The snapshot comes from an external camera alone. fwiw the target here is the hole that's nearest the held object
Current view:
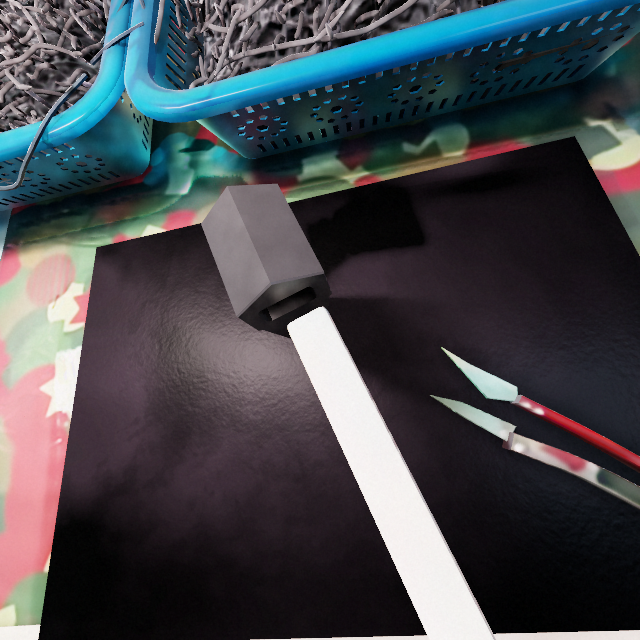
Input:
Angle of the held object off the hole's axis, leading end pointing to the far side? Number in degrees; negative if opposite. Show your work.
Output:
If it were straight, the held object would be seen about 69° from end-on
It's seen about 72° from end-on
Its back end leans 72 - 69 = 3° to the far side, so its leading end points to the near side
=> -3
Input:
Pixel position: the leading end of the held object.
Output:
(305, 316)
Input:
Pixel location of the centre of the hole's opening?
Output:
(288, 304)
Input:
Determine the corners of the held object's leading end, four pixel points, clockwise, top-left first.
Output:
(284, 324), (323, 303), (326, 308), (289, 327)
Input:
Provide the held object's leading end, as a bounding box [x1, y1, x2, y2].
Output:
[284, 303, 326, 327]
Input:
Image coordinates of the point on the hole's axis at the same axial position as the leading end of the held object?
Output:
(296, 322)
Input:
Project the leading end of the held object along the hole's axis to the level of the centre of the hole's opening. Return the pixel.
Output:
(297, 298)
